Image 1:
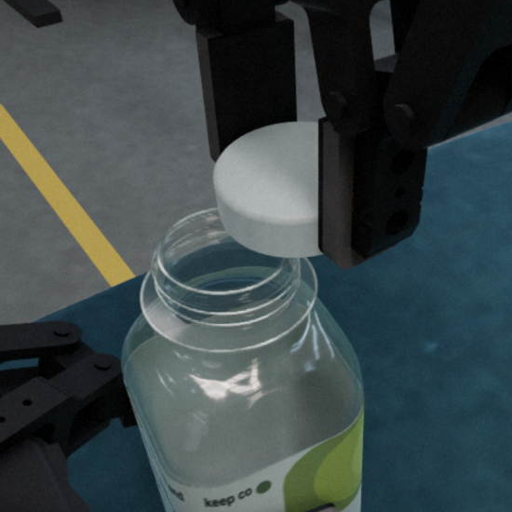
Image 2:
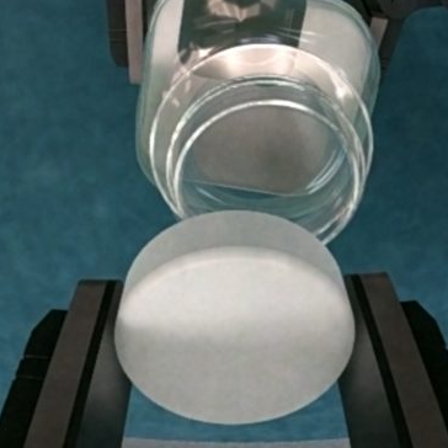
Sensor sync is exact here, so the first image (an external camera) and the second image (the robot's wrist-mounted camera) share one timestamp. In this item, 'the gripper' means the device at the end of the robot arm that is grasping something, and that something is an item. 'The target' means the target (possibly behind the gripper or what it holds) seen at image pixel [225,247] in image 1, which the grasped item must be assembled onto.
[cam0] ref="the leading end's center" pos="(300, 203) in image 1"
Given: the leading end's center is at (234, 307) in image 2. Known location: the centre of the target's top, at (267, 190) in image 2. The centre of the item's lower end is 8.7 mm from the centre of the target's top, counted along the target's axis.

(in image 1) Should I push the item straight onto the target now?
No. Tilt the item's back end 4° to the right, pivoting on its leading end. Shift the item 19 mm to the left and 4 mm toward the viewer. Then push it straight on.
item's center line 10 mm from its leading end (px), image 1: (296, 171)
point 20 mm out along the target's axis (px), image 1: (215, 182)
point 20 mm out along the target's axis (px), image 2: (278, 262)
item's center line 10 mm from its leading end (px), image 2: (235, 347)
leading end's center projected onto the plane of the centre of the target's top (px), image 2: (233, 276)
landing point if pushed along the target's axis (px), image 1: (302, 230)
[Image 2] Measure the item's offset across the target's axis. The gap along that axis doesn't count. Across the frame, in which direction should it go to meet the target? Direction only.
right
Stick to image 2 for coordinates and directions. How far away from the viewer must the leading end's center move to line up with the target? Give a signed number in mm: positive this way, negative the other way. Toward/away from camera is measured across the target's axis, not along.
-18
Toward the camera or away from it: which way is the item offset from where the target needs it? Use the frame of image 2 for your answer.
Away
